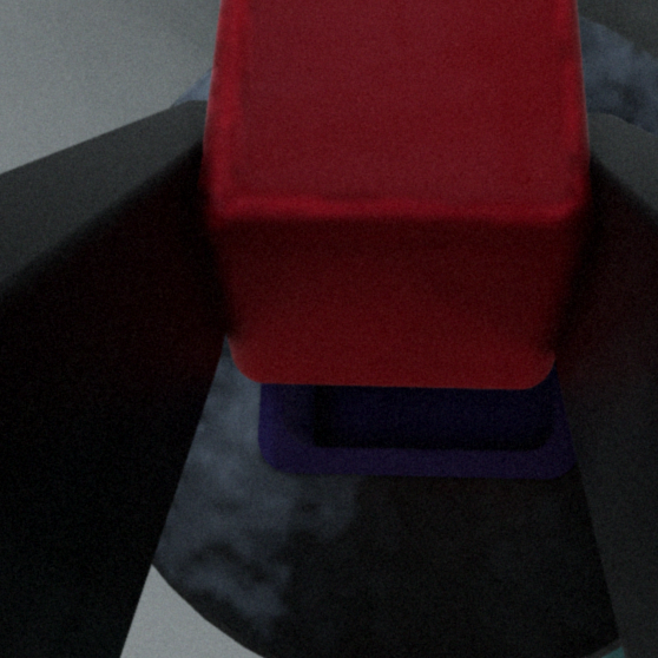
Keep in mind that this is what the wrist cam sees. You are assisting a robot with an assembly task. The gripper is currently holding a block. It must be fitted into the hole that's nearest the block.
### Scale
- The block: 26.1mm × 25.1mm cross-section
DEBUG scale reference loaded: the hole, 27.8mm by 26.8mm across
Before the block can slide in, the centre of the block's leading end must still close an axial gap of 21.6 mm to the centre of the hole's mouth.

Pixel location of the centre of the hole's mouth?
(418, 308)
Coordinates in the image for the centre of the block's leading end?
(393, 251)
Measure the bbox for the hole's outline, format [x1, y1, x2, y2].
[281, 175, 555, 451]
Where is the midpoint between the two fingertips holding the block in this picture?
(424, 149)
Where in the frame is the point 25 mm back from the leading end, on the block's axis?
(396, 70)
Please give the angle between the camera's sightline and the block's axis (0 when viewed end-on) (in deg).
29 deg
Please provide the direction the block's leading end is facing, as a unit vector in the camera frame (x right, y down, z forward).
[0.02, 0.54, 0.84]
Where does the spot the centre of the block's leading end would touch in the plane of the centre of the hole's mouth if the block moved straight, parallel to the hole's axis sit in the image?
(421, 305)
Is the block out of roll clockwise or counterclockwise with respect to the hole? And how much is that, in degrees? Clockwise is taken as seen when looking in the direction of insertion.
counterclockwise, 1 deg
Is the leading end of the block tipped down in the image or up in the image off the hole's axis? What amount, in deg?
down, 14 deg
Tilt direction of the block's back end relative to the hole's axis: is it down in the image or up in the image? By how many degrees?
up, 14 deg
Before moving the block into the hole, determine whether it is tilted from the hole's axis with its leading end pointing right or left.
left
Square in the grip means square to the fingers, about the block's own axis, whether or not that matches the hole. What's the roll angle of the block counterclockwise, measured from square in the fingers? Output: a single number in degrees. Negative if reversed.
1
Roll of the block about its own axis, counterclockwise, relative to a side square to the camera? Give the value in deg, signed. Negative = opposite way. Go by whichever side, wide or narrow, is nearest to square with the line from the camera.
0
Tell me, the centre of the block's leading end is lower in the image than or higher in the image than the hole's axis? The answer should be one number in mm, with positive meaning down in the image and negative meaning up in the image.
-0.3
